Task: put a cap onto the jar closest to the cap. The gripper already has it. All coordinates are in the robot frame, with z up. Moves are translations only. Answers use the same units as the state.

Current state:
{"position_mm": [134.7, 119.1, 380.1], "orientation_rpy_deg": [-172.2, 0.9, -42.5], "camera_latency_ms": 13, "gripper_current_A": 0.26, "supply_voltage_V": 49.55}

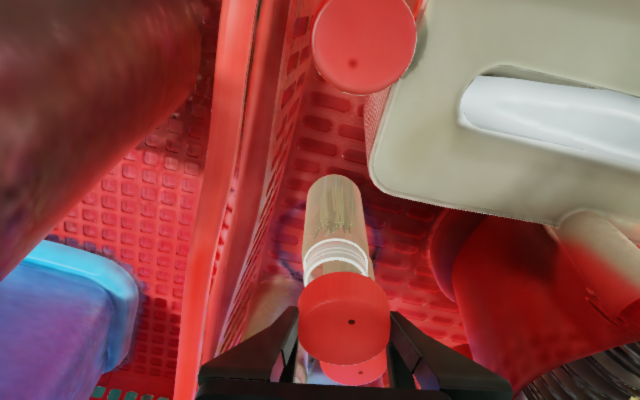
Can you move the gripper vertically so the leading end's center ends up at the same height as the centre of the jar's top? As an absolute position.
[134.7, 119.1, 352.6]
